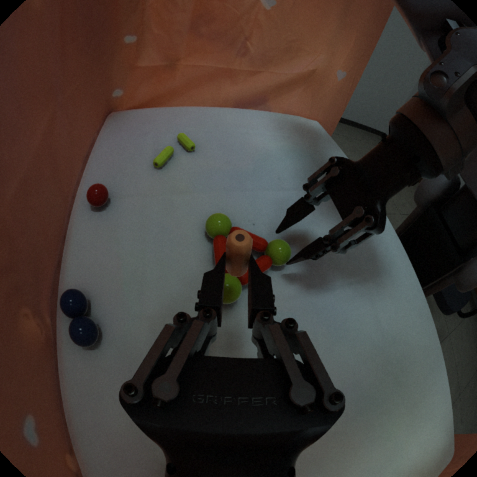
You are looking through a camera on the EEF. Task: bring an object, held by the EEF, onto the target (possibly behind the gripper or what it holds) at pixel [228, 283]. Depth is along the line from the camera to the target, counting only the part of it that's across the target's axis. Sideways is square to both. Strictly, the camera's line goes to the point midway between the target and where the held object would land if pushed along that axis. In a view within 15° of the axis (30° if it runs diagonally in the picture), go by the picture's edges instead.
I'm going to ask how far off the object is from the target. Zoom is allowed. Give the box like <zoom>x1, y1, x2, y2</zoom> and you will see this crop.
<zoom>190, 230, 290, 330</zoom>
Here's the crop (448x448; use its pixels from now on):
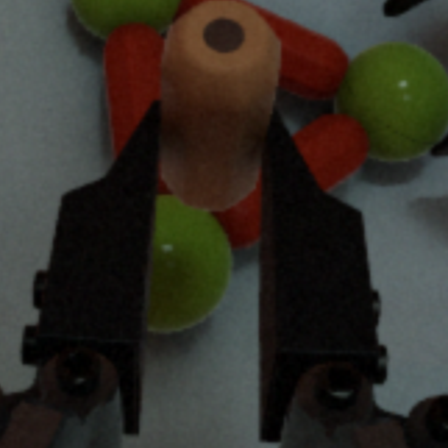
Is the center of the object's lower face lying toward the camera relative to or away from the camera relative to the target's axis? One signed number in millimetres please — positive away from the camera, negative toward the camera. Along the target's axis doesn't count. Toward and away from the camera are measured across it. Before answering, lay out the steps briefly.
Leading end at (203, 229), target at (173, 239)
Gap along the axis ≈ 20.2 mm
Pushed straight on, it lands at (188, 259)
Its miss has a component of 11.7 px toward the camera
Scale that way ≈ 3.97 px/mm
Offset = 11.7 / 3.97 = 2.9 mm
Final answer: -2.9
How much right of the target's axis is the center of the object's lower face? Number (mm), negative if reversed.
5.1
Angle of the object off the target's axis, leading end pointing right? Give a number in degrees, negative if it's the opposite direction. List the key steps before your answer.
Leading end at (203, 229)
50 mm back along its center line: (214, 121)
If it were straight, that would be at (256, 124)
The difference has a component of 39.5 px left
At about 5.93 px/mm, that's 39.5 / 5.93 = 6.7 mm
Its top leans asin(6.7 / 50) = 8° that way, so its leading end points right
Final answer: 8
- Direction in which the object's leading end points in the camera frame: [-0.05, 0.53, 0.84]
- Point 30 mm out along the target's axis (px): (195, 190)
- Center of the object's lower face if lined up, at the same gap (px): (187, 207)
